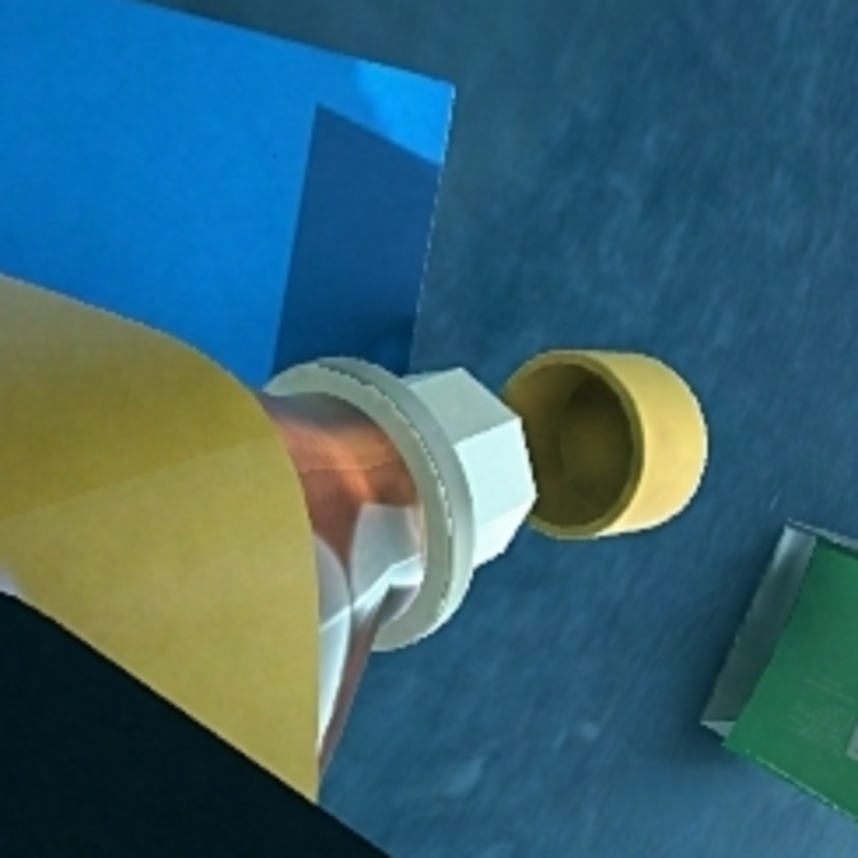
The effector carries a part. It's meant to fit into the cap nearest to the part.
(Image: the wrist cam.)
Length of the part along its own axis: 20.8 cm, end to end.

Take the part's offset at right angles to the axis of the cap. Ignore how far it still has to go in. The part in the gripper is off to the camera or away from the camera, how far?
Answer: To the camera, 11.7 mm.
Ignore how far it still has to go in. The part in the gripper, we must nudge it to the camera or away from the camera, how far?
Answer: Away from the camera, 11.7 mm.
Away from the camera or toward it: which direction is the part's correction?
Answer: Away from the camera.
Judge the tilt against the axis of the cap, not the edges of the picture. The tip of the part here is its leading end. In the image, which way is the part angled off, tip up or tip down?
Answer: Tip up
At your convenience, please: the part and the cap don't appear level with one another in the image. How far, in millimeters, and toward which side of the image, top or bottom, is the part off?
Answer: Toward the bottom, 1.4 mm
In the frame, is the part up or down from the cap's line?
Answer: It's down from the line in the frame.
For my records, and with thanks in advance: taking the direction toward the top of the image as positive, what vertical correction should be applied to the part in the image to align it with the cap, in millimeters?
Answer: +1.4 mm
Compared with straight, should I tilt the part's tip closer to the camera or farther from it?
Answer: Closer to the camera.
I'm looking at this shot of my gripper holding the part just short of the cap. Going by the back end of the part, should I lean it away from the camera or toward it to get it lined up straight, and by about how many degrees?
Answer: Away from the camera, 3°
